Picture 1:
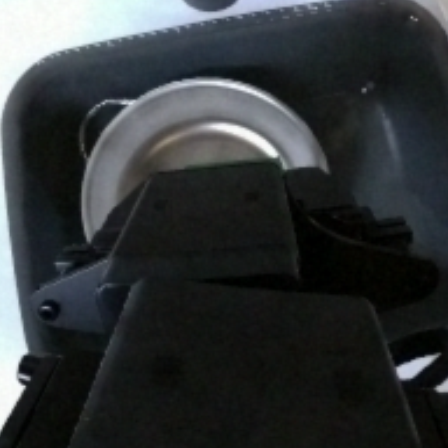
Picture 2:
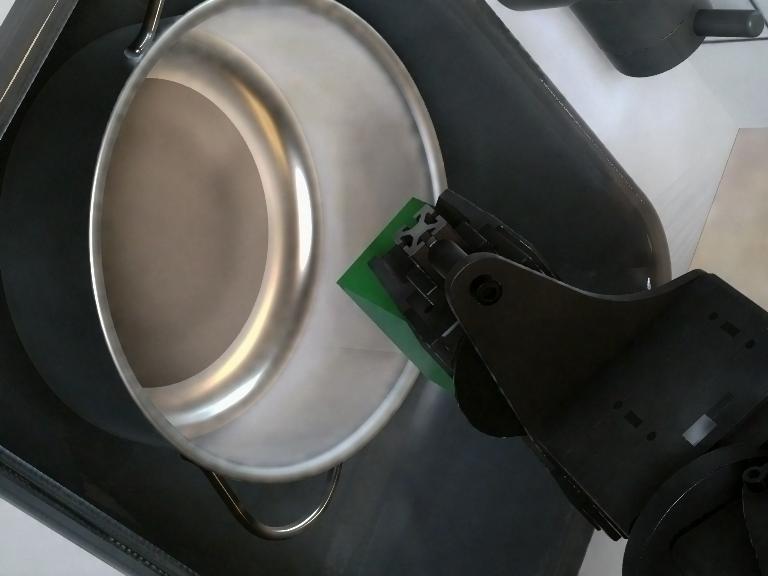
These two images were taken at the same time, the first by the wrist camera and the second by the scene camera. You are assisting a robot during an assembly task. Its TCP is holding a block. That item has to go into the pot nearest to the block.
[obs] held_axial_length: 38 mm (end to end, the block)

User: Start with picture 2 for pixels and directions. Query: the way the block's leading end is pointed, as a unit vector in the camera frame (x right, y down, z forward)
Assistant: [-0.48, -0.26, 0.84]
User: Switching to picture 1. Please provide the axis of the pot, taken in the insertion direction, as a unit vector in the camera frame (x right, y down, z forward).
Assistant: [0.03, 0.30, 0.95]
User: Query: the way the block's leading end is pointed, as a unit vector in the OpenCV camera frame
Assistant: [0.09, -0.07, 0.99]
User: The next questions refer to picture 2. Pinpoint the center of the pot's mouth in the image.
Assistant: (290, 235)
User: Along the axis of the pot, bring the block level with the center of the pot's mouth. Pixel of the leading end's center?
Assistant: (310, 284)
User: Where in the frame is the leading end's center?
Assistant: (420, 289)
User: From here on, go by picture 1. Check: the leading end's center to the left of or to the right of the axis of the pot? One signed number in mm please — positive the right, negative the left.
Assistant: 13.6
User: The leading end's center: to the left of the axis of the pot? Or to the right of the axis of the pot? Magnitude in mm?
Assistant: 13.6 mm right
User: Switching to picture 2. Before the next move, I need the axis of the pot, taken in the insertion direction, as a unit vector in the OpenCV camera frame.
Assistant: [-0.74, -0.03, 0.67]
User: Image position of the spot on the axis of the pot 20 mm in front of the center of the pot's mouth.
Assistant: (349, 236)
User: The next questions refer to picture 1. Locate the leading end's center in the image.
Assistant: (236, 193)
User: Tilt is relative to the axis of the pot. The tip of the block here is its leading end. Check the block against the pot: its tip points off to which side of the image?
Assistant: Right
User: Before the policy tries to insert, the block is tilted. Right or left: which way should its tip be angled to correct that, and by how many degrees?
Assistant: Left, 3 degrees
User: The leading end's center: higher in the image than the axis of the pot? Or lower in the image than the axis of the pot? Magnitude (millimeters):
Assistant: 3.9 mm lower
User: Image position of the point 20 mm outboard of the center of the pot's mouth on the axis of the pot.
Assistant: (203, 190)
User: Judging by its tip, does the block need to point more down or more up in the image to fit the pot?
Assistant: down
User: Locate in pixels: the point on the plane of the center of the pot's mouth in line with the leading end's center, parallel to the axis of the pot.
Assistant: (234, 205)
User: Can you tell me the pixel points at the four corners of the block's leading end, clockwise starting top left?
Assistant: (186, 165), (279, 156), (285, 220), (194, 229)
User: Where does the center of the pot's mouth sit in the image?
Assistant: (205, 197)
